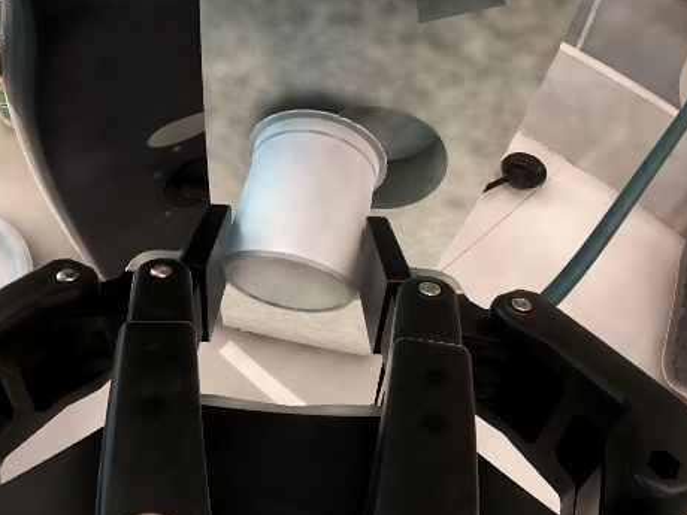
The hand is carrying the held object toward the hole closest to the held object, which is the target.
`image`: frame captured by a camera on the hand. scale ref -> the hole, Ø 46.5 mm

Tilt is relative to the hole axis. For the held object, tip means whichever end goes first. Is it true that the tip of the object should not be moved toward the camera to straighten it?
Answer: Yes
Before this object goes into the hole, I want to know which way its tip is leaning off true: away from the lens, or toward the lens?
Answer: Toward the lens
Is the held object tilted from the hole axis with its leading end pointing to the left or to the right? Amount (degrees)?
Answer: right, 0.2°
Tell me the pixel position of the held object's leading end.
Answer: [316, 158]
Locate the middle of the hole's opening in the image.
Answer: [376, 163]
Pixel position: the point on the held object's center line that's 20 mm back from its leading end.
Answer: [305, 209]
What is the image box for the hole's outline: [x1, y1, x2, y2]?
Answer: [305, 106, 447, 209]
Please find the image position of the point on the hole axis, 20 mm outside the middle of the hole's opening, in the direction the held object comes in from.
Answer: [371, 210]
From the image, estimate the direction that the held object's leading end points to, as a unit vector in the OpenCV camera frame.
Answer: [0.20, -0.77, 0.61]
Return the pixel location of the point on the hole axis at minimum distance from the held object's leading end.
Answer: [375, 166]
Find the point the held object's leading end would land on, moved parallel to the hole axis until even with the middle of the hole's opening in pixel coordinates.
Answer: [317, 154]
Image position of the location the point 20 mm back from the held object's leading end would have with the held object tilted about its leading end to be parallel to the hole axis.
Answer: [305, 205]
